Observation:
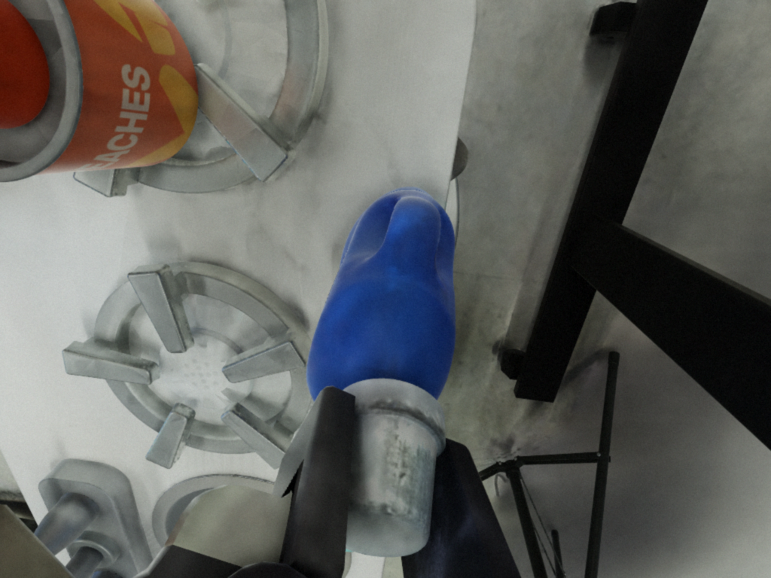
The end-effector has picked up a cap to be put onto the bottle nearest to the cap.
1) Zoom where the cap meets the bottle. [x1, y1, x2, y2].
[230, 288, 520, 578]
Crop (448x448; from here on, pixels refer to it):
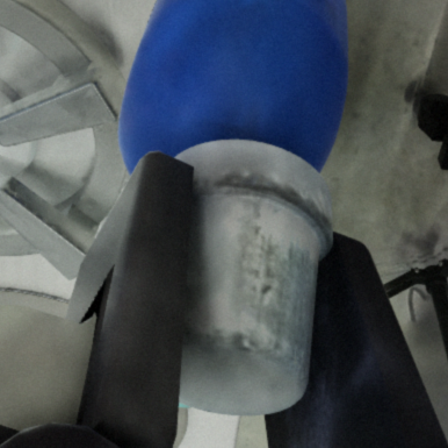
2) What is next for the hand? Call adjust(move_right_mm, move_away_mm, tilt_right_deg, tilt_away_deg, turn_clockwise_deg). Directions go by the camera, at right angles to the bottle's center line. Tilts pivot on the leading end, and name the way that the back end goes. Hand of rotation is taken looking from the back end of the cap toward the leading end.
adjust(-3.8, -0.3, 1, -10, 0)
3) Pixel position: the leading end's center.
[244, 197]
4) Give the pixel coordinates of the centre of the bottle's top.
[222, 172]
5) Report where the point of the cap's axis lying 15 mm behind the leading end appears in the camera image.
[232, 298]
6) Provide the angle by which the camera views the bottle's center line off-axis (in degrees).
42
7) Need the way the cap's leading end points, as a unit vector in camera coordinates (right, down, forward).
[0.11, -0.56, 0.82]
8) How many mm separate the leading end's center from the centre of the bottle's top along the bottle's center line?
4.1 mm
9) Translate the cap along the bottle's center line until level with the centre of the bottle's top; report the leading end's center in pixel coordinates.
[246, 177]
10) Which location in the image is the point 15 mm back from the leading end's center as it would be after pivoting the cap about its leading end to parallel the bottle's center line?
[235, 286]
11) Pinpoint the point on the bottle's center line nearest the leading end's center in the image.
[219, 191]
